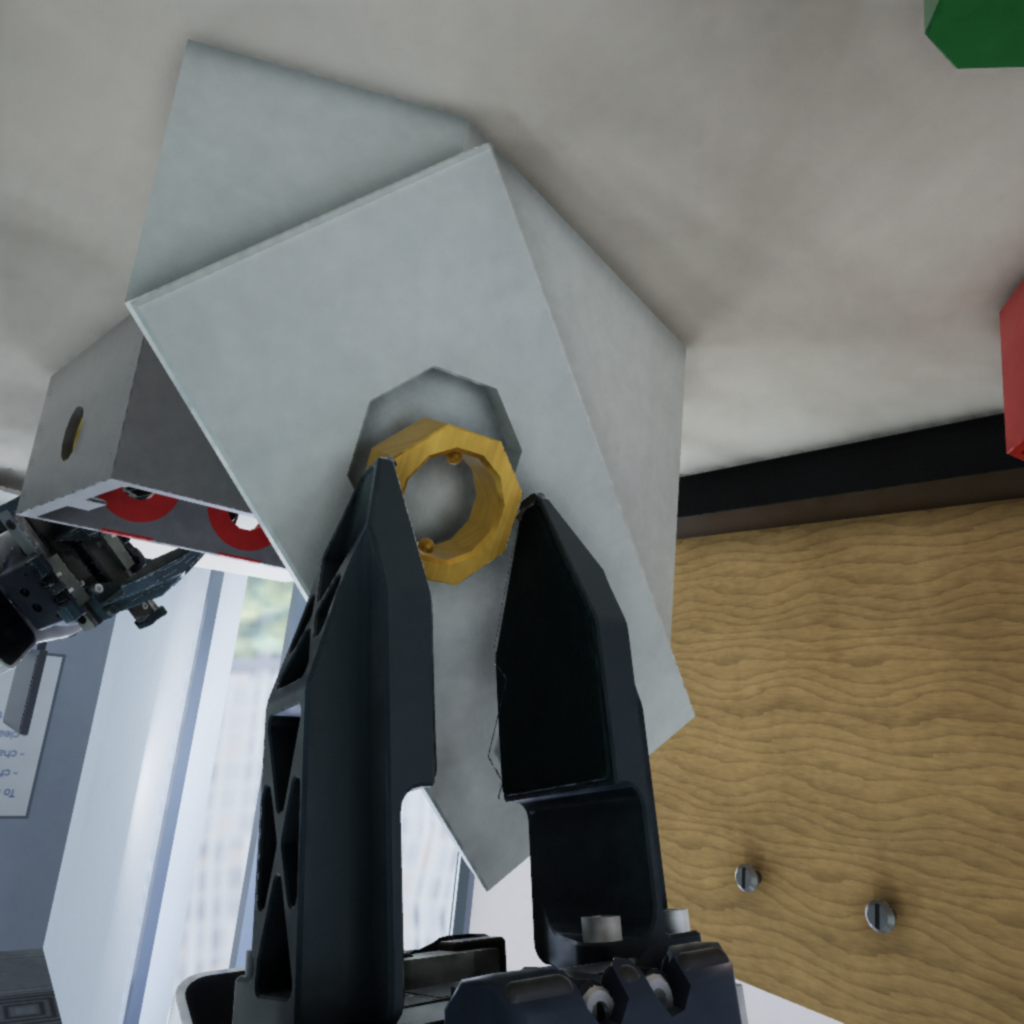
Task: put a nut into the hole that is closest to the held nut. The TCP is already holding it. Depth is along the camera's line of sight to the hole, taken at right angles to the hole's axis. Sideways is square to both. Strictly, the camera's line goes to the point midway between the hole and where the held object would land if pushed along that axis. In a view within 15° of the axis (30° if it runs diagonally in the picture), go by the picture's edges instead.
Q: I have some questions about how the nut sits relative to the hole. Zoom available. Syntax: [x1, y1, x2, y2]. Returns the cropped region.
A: [200, 210, 680, 690]
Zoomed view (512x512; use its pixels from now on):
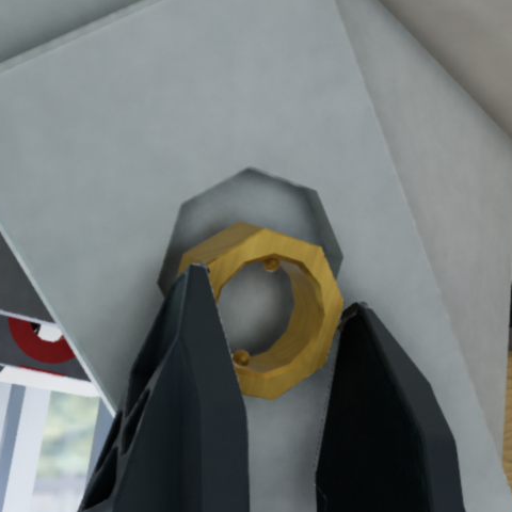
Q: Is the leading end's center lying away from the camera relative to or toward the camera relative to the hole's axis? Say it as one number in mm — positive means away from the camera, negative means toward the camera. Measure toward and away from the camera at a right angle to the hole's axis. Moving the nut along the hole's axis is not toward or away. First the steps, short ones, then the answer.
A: Leading end at (243, 304), hole at (255, 269)
Gap along the axis ≈ 1.7 mm
Pushed straight in, it lands at (239, 302)
Its miss has a component of 1.0 px toward the camera
Scale that way ≈ 5.16 px/mm
Offset = 1.0 / 5.16 = 0.2 mm
Final answer: -0.2
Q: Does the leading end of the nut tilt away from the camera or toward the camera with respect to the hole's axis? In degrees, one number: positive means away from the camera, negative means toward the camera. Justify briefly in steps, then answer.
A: If it were straight, the nut would be seen about 27° from end-on
It's seen about 29° from end-on
Its rear end leans 29 - 27 = 2° away from the camera, so its leading end points toward the camera
Final answer: -2
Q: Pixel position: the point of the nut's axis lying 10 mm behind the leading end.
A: (269, 317)
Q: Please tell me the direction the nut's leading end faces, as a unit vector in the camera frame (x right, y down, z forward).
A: [-0.52, -0.22, 0.82]
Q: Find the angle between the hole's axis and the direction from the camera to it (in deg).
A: 27 degrees
